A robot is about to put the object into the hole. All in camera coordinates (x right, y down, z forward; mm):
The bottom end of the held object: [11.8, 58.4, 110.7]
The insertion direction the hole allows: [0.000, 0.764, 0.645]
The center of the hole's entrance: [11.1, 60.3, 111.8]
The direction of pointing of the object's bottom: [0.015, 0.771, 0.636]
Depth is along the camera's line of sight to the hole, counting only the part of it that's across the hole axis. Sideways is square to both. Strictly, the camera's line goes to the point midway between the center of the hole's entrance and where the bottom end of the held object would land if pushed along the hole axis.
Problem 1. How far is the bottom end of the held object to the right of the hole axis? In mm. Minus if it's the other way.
0.5
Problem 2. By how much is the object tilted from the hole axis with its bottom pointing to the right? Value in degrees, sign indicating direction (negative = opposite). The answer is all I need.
1
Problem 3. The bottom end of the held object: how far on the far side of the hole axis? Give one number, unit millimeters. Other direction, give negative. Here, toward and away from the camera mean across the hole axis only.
0.5
